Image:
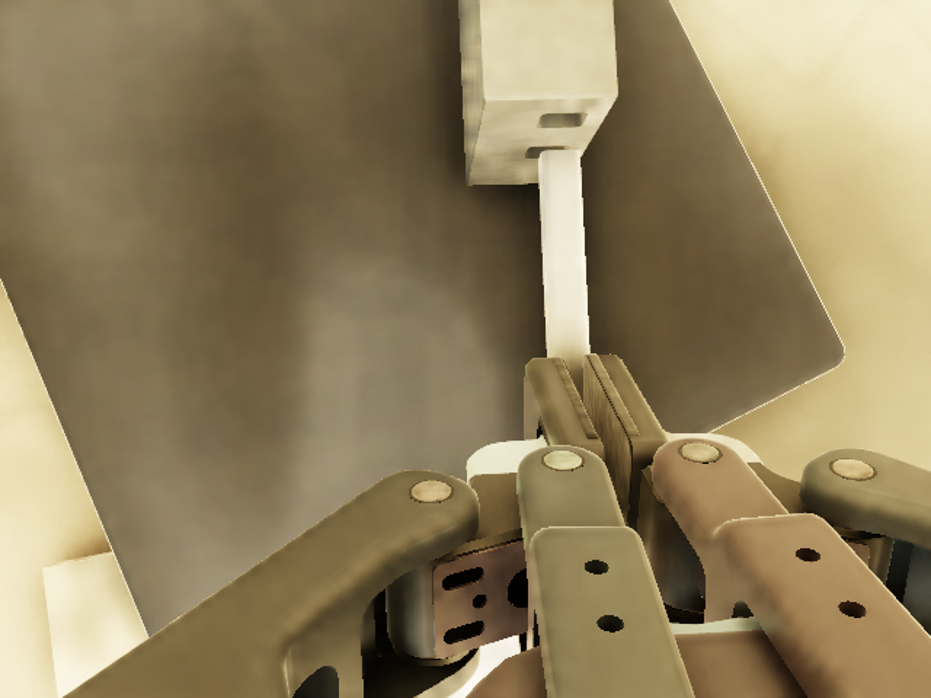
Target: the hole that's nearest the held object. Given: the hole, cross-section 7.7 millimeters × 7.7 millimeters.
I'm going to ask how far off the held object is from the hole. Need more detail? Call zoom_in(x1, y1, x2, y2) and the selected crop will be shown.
zoom_in(460, 100, 650, 290)
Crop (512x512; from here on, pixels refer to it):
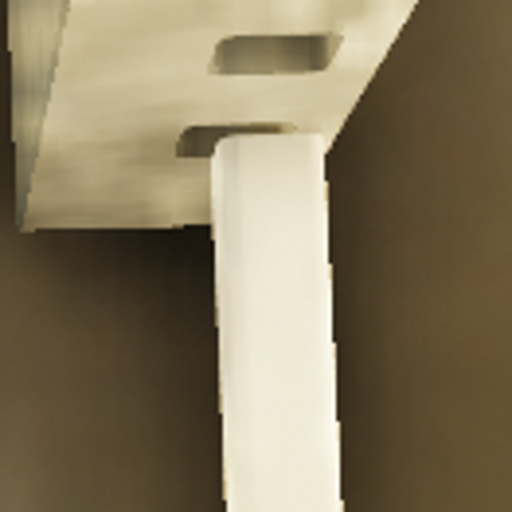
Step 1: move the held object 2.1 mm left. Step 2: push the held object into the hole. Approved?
Yes. It's already straight, so go ahead.
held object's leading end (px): (266, 150)
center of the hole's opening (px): (233, 140)
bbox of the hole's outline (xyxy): [171, 122, 298, 157]
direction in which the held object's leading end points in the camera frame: [-0.04, -1.00, 0.09]
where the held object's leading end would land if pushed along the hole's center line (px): (265, 138)
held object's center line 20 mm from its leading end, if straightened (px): (280, 441)
